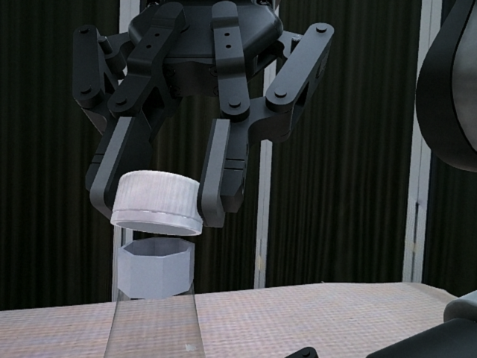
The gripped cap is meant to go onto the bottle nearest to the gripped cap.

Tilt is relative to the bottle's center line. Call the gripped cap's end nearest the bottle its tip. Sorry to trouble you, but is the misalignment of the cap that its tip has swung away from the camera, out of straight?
No
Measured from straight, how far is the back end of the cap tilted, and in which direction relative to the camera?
20°, away from the camera
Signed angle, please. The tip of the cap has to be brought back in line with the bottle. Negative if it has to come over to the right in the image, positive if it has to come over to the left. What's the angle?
-8°
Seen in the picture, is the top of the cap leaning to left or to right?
right
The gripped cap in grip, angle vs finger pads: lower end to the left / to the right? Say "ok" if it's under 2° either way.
ok
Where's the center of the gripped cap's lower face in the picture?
(157, 229)
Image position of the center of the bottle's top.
(158, 246)
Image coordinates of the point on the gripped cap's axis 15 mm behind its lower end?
(164, 188)
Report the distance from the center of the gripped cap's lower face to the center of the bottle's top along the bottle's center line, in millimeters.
6.1 mm
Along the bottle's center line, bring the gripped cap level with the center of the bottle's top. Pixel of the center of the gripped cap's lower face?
(157, 246)
